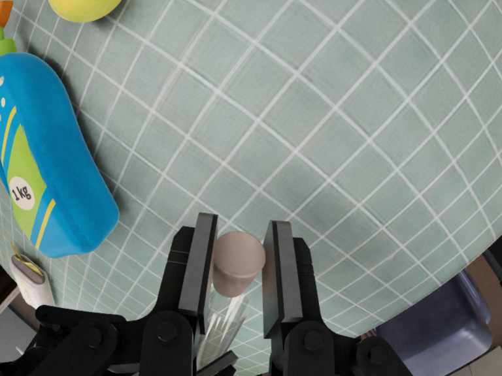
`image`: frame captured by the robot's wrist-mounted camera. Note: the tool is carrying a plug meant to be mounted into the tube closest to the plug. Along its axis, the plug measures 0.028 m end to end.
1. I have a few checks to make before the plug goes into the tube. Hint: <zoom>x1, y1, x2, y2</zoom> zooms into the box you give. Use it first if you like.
<zoom>150, 210, 280, 340</zoom>
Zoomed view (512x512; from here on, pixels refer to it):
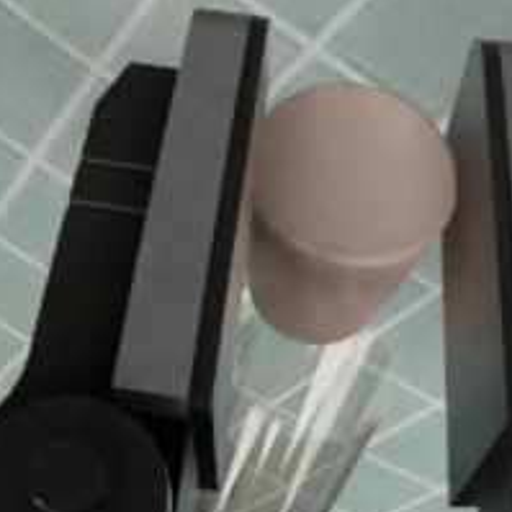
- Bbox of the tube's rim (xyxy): [240, 304, 387, 427]
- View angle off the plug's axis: 24.4°
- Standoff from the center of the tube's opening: 4.8 mm
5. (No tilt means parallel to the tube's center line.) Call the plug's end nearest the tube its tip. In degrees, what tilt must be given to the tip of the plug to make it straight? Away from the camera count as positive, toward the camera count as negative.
-14.5°
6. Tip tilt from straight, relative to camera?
14.5° away from the camera.
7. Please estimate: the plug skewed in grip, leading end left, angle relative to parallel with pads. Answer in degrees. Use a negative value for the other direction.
+3.9
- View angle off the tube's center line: 34.6°
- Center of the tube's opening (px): (314, 363)
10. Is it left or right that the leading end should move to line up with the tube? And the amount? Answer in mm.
3.3 mm right
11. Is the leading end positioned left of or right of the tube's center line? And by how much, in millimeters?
3.3 mm left
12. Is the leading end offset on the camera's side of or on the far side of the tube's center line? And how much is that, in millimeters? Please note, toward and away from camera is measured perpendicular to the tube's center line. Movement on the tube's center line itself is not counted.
7.2 mm to the far side
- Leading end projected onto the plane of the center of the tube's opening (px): (306, 307)
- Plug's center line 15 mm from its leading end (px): (334, 227)
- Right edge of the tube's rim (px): (385, 389)
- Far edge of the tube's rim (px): (335, 310)
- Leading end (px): (314, 284)
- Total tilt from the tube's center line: 14.5°
